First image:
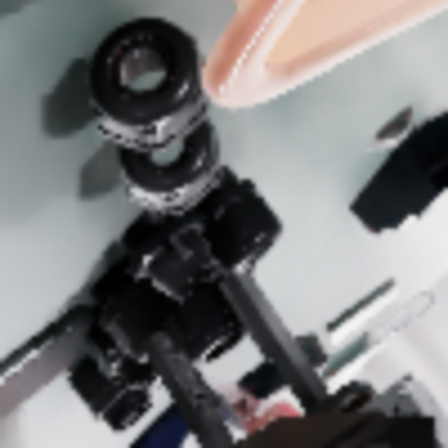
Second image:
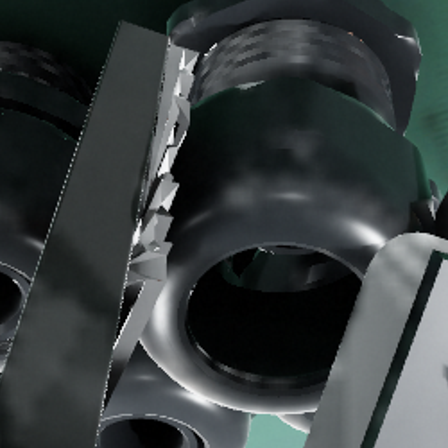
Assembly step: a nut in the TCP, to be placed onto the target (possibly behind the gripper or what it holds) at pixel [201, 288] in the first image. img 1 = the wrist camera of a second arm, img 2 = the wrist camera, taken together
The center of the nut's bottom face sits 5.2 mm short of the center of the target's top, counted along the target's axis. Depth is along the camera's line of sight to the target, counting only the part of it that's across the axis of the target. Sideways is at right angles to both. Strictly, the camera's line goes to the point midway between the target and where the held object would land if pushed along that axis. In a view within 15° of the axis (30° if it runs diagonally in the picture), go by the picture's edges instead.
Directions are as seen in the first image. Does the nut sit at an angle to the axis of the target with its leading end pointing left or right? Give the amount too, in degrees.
6° right

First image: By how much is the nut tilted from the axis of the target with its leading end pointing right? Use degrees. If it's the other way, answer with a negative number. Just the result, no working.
6

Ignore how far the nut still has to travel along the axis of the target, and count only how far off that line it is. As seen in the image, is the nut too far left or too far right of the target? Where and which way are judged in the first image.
Too far left

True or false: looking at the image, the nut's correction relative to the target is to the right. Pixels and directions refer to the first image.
True

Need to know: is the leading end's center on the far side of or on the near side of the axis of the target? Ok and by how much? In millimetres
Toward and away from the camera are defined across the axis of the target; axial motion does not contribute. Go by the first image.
4.4 mm to the near side

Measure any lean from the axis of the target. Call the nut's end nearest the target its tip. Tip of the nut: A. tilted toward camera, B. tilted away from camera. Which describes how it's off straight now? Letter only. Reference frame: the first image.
B

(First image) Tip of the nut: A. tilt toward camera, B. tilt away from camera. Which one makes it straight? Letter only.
A
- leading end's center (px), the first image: (196, 303)
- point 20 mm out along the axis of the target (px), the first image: (225, 318)
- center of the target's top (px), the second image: (295, 207)
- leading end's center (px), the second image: (280, 197)
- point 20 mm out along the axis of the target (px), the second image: (301, 311)
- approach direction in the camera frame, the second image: [-0.06, -0.70, 0.71]
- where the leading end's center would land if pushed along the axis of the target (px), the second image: (278, 172)
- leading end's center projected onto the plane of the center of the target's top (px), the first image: (190, 295)
